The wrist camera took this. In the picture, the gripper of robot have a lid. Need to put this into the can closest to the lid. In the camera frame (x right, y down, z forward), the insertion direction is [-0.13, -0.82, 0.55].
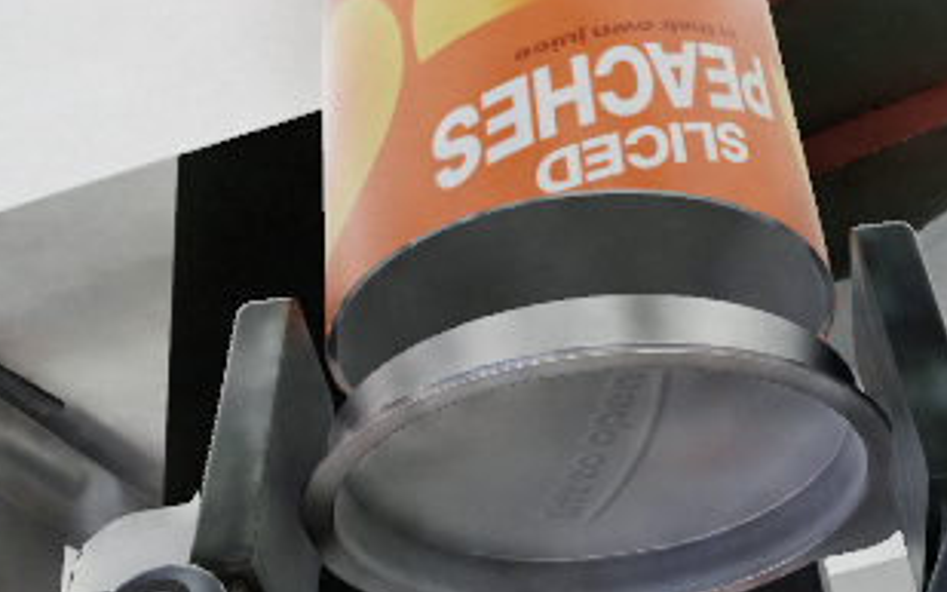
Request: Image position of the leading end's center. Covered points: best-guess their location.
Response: [598, 444]

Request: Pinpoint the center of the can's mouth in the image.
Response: [585, 338]

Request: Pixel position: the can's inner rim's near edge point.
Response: [567, 191]

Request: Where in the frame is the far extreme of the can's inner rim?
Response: [599, 449]

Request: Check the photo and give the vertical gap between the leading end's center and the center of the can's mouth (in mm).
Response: 20 mm

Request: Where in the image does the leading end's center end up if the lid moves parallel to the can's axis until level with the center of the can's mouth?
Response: [580, 299]

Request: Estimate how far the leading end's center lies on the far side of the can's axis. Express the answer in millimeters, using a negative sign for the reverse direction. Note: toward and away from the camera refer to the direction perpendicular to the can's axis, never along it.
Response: -9

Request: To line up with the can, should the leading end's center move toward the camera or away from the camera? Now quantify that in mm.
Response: away, 9 mm

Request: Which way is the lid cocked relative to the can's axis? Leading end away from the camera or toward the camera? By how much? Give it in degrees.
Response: away, 1°

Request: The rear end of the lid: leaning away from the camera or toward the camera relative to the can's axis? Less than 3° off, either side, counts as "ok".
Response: ok
